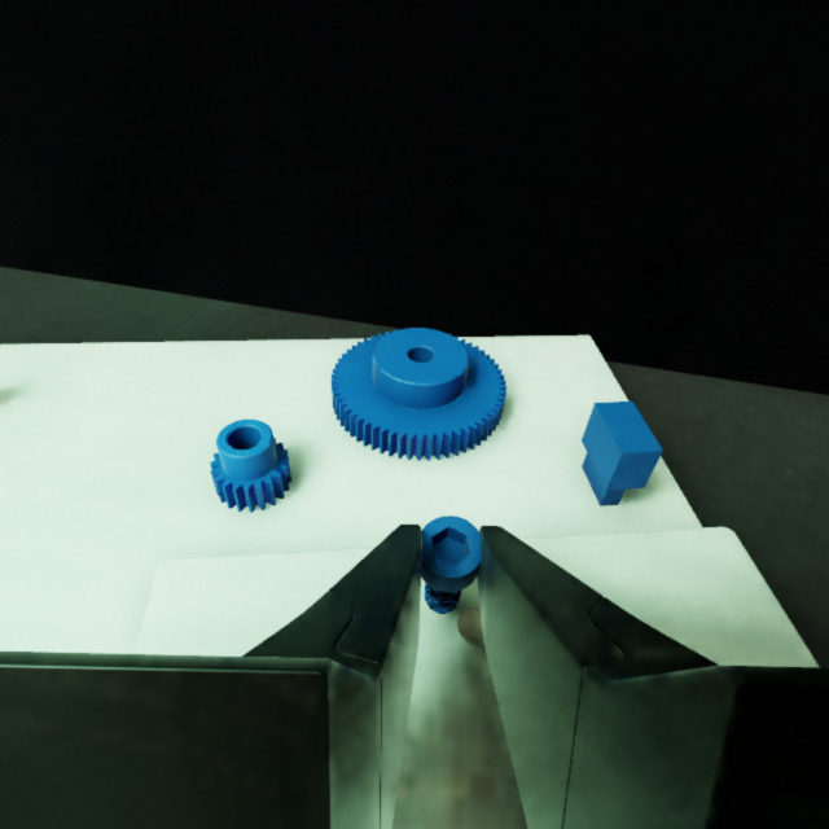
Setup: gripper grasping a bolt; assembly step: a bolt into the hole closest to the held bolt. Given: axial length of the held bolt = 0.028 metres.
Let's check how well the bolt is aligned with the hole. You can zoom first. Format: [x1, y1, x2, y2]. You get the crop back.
[320, 450, 550, 680]
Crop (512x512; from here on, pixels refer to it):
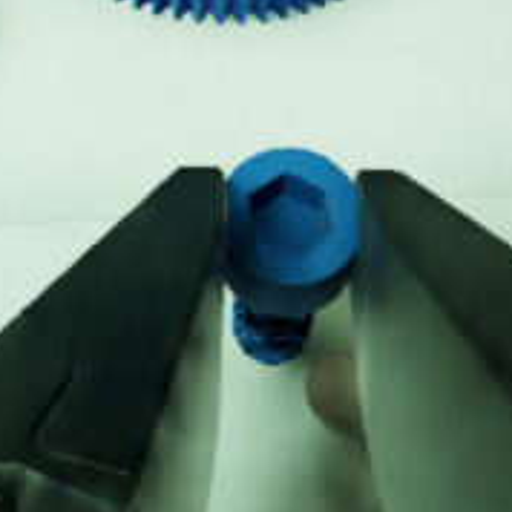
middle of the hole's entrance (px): (350, 390)
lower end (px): (270, 325)
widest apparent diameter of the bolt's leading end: 80 px
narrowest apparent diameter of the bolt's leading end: 77 px
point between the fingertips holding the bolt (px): (272, 225)
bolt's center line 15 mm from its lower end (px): (280, 271)
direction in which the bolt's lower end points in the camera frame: [-0.02, 0.60, 0.80]
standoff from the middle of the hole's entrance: 4 mm
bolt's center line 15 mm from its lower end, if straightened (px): (284, 242)
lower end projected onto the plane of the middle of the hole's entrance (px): (267, 346)
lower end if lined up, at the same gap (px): (355, 369)
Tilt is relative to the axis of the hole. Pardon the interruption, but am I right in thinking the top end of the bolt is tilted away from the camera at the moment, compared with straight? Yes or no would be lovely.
No
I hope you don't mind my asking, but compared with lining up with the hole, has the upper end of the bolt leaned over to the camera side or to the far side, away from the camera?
Camera side
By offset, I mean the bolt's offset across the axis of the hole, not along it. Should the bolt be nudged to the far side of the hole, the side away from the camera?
No
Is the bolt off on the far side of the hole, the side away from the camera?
Yes
